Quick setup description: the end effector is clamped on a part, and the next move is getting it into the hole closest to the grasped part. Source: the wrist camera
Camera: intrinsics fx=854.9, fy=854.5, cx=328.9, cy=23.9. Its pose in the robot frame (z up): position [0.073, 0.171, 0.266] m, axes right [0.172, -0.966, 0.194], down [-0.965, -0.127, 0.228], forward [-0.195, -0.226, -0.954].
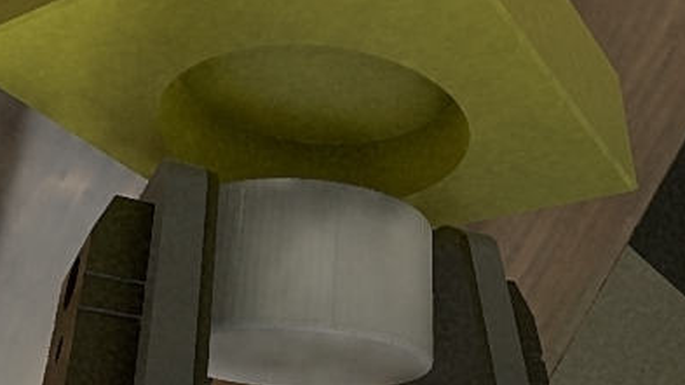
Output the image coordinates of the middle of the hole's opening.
(312, 137)

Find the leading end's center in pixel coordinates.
(303, 228)

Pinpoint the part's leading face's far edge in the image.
(299, 267)

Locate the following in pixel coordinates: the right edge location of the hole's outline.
(467, 150)

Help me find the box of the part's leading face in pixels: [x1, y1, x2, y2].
[175, 177, 431, 268]

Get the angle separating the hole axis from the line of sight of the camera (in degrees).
60.0

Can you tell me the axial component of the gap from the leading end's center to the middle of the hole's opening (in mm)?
7.5

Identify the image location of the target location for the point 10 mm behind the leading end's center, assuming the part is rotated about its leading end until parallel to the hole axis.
(297, 296)

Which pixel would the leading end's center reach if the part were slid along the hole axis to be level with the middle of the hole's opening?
(307, 181)

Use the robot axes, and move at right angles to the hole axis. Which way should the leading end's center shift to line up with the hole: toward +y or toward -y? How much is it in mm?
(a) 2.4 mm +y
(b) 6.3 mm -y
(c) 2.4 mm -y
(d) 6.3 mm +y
a

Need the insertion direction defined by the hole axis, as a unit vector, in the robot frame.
[0.65, -0.10, -0.75]

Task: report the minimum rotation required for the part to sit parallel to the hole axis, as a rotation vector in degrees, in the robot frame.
[-1, 4, -2]

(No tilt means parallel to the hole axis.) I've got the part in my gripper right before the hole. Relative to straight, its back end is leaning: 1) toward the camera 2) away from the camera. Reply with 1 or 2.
2

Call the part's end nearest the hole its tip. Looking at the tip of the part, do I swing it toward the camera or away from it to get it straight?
Away

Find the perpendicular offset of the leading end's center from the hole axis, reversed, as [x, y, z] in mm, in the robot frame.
[9.8, 2.4, 8.2]

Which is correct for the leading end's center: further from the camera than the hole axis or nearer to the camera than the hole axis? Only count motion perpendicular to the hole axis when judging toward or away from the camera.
Further

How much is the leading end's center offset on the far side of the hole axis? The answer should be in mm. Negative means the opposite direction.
13.1
